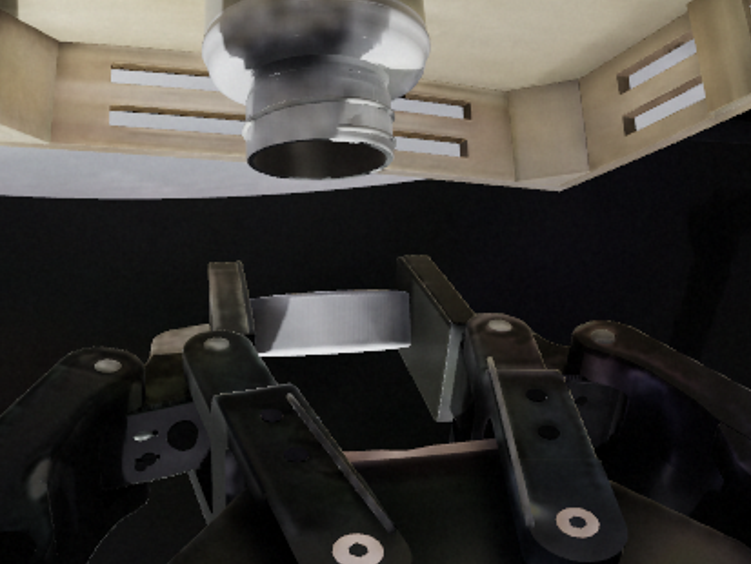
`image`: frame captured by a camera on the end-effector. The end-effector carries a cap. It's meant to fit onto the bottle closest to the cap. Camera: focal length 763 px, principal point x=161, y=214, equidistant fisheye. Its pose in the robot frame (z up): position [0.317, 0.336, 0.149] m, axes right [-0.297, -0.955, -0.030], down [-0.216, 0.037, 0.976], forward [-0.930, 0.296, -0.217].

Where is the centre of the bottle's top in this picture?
x=320, y=161

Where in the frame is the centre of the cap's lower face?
x=321, y=300

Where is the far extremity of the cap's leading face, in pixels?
x=321, y=308

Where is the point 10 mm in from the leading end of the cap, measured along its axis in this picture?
x=323, y=345

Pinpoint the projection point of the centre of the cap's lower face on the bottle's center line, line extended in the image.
x=322, y=301

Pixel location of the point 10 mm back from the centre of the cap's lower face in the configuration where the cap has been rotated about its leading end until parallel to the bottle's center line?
x=321, y=345

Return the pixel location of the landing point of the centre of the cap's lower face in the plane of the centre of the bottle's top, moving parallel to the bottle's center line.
x=319, y=159

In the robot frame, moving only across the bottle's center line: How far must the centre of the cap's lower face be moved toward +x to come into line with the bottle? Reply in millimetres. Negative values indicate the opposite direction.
-2.1

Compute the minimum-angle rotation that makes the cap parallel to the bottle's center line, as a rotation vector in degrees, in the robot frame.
[-3, 1, 0]

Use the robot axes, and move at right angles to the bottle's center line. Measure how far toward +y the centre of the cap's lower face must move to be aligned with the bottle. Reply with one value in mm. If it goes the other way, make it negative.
0.1

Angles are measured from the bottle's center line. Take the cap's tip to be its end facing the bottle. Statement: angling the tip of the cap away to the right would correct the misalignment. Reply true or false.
true

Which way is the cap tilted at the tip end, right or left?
Left

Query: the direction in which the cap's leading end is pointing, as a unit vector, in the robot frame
[0.02, 0.05, -1.00]

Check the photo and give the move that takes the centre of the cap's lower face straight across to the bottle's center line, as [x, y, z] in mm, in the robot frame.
[-2.1, 0.1, 0.0]

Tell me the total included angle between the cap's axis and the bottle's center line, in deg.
3.2
